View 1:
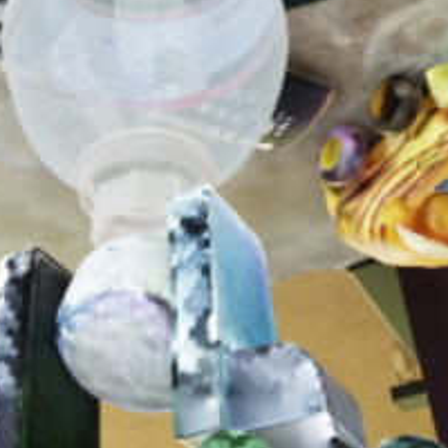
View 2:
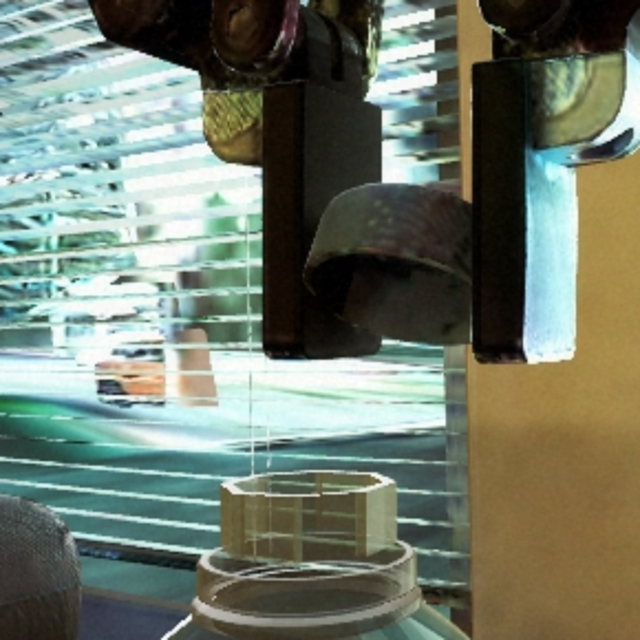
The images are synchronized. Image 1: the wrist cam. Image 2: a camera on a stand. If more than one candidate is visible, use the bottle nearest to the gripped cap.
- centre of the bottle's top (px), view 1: (147,236)
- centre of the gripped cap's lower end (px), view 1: (152,306)
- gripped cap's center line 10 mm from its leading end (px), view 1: (137,345)
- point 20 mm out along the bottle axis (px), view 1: (147,332)
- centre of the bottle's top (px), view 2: (308,482)
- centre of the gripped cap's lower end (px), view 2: (402,302)
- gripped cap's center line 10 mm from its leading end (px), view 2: (418,237)
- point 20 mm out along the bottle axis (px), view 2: (307,321)
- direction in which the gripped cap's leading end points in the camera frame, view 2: [-0.17, 0.89, -0.42]
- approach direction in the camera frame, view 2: [0.00, 1.00, 0.00]
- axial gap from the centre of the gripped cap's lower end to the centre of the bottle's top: 23 mm
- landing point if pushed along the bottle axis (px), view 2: (403,472)
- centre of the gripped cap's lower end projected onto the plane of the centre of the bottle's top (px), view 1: (151,193)
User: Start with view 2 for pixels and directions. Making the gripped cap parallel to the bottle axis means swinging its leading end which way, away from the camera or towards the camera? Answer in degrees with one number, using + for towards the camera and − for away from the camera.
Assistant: -24
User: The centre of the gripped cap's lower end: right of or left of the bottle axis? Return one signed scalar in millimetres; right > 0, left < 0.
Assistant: 12
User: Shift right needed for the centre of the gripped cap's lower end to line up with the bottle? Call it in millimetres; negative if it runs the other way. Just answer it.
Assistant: -12
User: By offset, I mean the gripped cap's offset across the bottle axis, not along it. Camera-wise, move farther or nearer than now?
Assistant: Nearer
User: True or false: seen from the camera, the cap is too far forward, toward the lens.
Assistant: False
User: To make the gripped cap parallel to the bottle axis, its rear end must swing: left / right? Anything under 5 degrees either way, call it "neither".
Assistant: left
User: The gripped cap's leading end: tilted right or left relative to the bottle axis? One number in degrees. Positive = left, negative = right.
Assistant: 14
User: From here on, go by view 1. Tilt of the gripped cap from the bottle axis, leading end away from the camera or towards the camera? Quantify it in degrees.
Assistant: 24 degrees away
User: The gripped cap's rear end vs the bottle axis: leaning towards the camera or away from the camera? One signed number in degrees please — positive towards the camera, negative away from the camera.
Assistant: 24
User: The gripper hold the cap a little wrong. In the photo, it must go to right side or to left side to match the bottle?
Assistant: Left side
